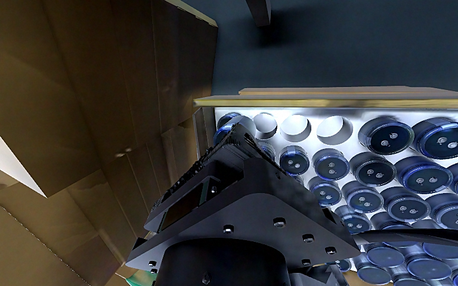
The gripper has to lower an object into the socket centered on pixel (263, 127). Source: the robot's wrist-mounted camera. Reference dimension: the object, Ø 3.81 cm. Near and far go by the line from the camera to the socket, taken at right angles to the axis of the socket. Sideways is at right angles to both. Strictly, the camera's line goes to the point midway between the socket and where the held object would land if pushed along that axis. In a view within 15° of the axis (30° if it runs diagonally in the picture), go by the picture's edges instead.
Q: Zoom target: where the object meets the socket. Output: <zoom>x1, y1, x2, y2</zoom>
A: <zoom>200, 90, 300, 190</zoom>
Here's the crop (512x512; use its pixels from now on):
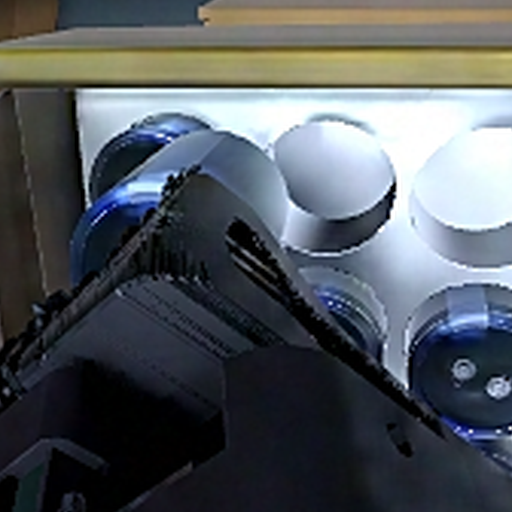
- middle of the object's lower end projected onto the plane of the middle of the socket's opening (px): (240, 171)
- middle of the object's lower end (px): (214, 203)

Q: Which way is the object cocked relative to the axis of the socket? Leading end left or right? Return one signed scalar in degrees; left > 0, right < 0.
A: 0
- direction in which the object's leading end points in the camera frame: [0.30, -0.37, 0.88]

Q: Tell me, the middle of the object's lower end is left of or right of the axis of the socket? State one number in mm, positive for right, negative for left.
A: -23.6

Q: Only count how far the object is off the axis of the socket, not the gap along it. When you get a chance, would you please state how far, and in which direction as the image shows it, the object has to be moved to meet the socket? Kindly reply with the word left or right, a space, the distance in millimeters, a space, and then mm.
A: right 23.6 mm
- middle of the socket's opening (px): (323, 190)
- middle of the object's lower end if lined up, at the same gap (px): (309, 226)

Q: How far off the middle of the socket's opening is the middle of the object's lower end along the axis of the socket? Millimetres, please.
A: Unclear at this size: about 18 to 41 mm. A closer look would help.
